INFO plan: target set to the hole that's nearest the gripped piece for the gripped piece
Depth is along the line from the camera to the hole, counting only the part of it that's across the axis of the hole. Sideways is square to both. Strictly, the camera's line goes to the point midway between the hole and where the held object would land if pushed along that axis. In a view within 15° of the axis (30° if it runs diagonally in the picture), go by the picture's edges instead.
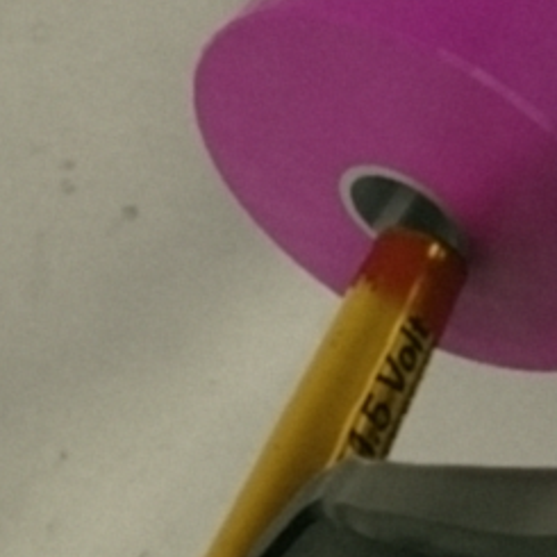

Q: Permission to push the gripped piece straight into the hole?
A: No. Tilt the gripped piece's rear end 5° left, pivoting on its leading end. Move the gripped piece 3.9 mm left and 1.7 mm closer to the camera. Then guide it straight in.
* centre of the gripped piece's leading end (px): (424, 253)
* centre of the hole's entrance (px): (402, 217)
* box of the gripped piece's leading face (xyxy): [378, 221, 470, 283]
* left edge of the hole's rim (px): (351, 184)
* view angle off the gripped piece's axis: 62°
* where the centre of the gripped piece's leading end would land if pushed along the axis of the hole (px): (429, 244)
